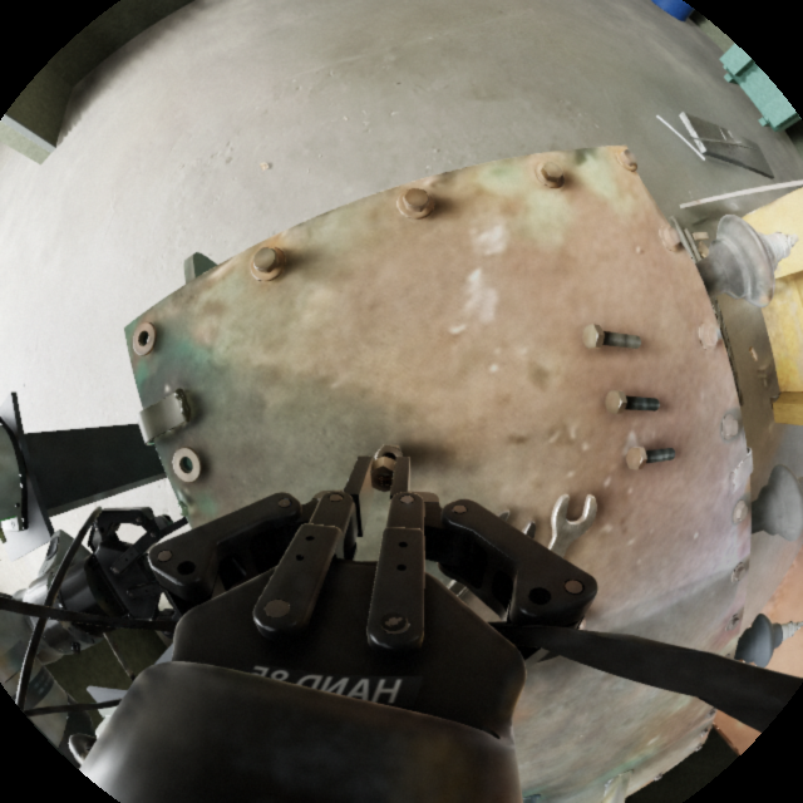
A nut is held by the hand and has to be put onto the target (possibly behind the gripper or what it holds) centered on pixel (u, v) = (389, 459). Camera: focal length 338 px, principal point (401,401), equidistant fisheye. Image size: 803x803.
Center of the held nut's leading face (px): (385,468)
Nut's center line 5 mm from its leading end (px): (384,475)
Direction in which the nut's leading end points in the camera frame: [0.06, -0.45, 0.89]
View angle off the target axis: 10°

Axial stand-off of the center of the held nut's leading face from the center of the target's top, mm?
Unclear from nearly end-on: about 1 to 21 mm. A side view would settle it.
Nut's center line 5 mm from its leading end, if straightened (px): (385,470)
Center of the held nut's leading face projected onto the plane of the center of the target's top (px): (385,462)

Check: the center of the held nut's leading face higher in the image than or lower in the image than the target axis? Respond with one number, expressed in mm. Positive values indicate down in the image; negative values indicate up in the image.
+1.7

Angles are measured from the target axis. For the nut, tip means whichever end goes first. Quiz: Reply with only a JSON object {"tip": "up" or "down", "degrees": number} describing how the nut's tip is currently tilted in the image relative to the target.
{"tip": "up", "degrees": 27}

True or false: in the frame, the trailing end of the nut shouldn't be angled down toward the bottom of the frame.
True
